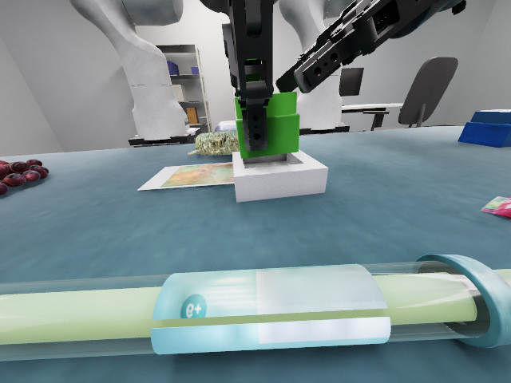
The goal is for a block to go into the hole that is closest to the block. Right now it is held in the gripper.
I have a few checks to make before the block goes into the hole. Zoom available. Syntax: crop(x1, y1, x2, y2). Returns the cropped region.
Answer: crop(220, 80, 330, 190)
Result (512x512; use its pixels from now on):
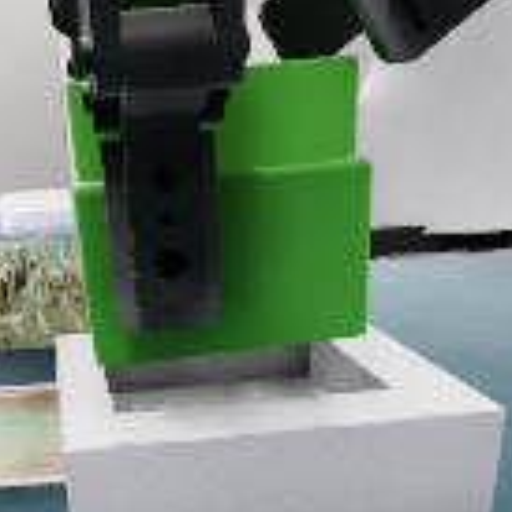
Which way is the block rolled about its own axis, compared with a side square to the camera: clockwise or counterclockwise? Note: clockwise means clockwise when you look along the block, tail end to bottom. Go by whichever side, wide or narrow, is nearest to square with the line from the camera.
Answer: Counterclockwise
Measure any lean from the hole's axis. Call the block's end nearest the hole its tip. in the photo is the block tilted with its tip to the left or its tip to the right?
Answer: right
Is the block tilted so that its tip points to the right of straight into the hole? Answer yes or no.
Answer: yes
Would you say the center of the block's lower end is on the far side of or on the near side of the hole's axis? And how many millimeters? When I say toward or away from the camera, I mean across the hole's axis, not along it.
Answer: Hard to tell from this view: probably between 13.0 mm to the near side and 3.0 mm to the far side. I'd look again from closer, or from another side.
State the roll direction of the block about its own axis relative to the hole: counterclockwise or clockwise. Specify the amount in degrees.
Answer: Clockwise, 1°
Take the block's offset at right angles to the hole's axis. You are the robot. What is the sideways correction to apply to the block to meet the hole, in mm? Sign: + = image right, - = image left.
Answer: +4.2 mm
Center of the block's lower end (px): (210, 317)
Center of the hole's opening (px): (227, 363)
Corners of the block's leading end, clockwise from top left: (85, 303), (295, 279), (369, 335), (96, 368)
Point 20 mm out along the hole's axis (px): (226, 287)
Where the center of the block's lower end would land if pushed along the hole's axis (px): (211, 364)
